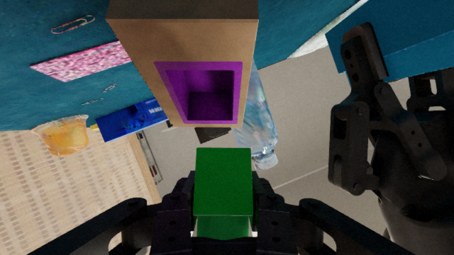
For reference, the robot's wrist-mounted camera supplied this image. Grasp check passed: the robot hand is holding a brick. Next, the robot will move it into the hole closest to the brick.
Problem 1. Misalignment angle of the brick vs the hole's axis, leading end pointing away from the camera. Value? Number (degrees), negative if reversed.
0
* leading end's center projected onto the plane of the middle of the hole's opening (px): [224, 114]
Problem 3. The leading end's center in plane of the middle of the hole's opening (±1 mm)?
no
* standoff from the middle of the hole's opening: 34.1 mm
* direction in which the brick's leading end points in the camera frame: [0.00, -0.93, 0.36]
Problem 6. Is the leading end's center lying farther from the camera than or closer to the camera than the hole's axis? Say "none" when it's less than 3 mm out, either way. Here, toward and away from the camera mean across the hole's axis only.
farther
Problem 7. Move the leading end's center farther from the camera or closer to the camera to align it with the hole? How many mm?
closer, 21.3 mm
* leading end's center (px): [223, 159]
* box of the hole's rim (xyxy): [164, 70, 234, 120]
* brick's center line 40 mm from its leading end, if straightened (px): [222, 222]
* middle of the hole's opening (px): [205, 100]
